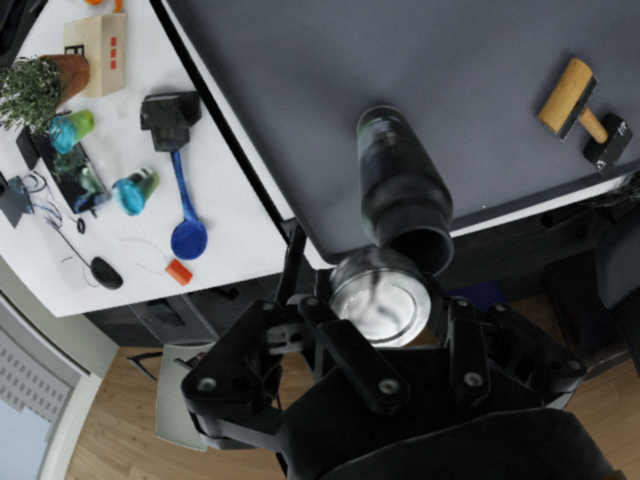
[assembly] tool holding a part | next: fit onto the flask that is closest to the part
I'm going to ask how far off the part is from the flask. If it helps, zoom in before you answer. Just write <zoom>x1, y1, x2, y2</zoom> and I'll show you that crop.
<zoom>210, 140, 490, 420</zoom>
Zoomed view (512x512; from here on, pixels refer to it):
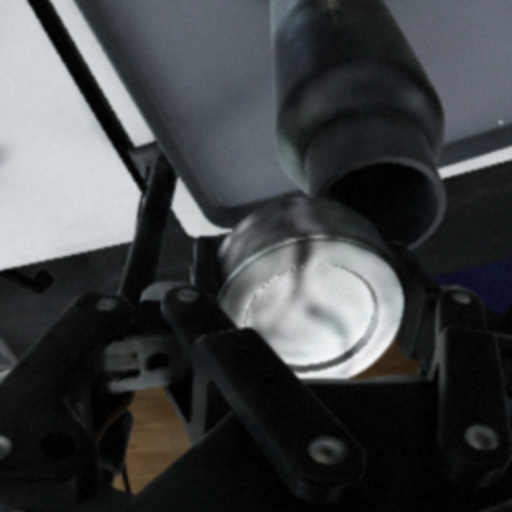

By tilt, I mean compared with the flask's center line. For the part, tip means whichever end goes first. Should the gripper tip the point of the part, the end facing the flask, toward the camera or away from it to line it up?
Toward the camera

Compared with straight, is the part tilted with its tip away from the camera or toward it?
It's tilted with its tip away from the camera.

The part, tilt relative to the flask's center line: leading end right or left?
left
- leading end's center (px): (301,276)
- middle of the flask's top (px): (379,212)
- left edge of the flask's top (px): (310,223)
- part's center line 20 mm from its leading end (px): (310,315)
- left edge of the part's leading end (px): (214,294)
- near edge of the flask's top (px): (374,156)
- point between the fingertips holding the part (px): (297,261)
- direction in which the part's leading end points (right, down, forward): [0.03, -0.39, 0.92]
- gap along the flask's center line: 22.6 mm
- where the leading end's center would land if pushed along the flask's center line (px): (298,227)
